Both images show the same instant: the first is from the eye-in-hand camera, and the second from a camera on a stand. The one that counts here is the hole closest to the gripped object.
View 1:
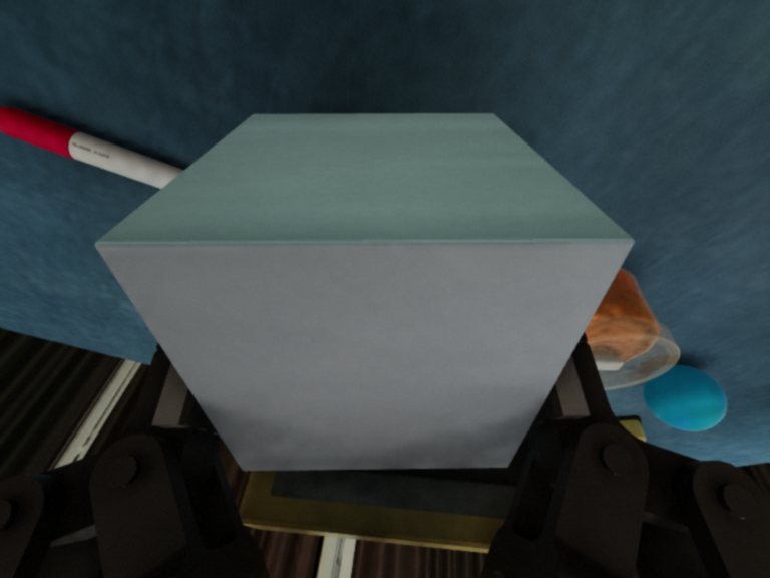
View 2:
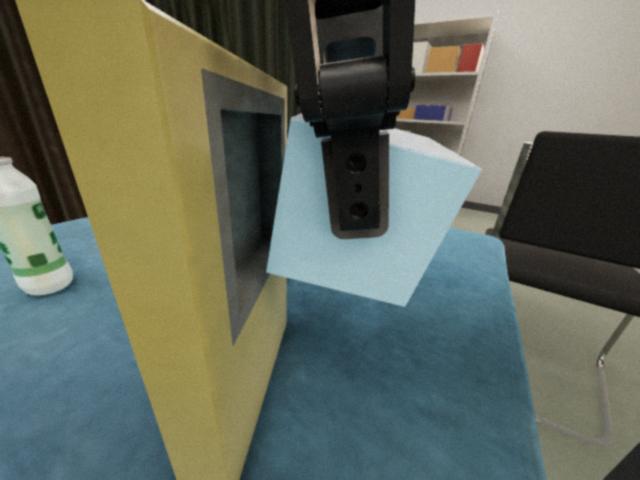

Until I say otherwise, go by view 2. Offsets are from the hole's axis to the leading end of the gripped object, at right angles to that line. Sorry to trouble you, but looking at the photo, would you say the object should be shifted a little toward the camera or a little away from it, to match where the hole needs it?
toward

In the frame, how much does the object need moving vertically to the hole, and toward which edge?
10 mm, toward the bottom edge

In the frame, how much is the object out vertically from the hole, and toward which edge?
10 mm, toward the top edge

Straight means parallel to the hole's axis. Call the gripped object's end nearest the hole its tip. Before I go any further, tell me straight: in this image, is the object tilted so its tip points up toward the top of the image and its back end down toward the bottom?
Yes

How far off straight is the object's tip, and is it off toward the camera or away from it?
4°, toward the camera

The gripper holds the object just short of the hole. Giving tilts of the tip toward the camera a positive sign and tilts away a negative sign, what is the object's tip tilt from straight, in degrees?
+4°

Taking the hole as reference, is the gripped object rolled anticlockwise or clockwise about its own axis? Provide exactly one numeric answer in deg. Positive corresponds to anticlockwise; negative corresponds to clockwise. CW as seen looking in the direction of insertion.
5
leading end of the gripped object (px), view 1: (376, 362)
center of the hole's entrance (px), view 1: (427, 365)
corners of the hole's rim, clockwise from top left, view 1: (344, 283), (512, 294), (553, 489), (305, 466)
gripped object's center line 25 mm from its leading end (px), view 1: (375, 309)
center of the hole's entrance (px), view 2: (263, 200)
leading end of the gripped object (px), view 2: (292, 182)
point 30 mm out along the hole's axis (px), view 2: (326, 205)
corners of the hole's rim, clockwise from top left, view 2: (220, 108), (281, 115), (281, 239), (239, 315)
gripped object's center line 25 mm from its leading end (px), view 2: (338, 194)
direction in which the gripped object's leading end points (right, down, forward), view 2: [-0.97, -0.25, -0.03]
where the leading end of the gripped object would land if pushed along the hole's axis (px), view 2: (273, 180)
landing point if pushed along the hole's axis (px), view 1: (377, 375)
